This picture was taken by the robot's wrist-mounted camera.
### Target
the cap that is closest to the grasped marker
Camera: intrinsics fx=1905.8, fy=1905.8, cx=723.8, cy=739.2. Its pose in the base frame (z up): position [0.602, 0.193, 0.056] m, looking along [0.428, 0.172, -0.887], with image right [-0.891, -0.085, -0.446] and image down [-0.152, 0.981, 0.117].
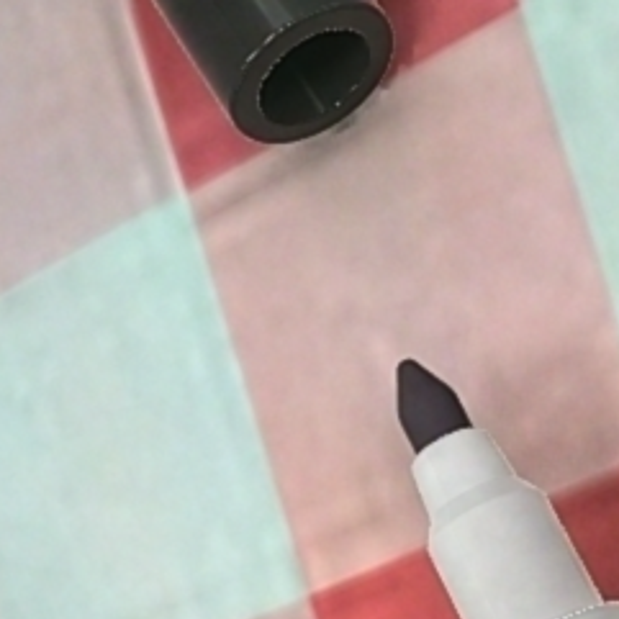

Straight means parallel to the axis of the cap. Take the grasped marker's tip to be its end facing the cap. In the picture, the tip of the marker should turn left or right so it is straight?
left
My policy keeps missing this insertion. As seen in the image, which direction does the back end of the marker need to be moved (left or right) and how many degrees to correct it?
Right, 7 degrees
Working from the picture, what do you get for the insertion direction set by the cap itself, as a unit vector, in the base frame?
[0.70, -0.71, 0.00]
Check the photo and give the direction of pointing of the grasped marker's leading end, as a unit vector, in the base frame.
[0.59, -0.81, 0.01]
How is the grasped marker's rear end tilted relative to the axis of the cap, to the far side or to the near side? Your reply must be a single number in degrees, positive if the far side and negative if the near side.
4
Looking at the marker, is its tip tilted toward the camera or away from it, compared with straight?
toward
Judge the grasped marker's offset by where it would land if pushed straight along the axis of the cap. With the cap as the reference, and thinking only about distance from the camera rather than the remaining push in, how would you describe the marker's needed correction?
Further from the camera
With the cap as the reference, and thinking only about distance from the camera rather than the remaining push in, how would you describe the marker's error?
Closer to the camera than the target
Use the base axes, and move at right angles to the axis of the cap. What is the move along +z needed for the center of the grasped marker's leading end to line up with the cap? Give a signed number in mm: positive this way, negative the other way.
-8.1
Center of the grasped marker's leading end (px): (404, 361)
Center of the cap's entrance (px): (315, 78)
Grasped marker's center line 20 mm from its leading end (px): (513, 575)
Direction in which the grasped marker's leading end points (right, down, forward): [-0.46, -0.88, 0.10]
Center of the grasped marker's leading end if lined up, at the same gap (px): (494, 332)
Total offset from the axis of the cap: 9.2 mm
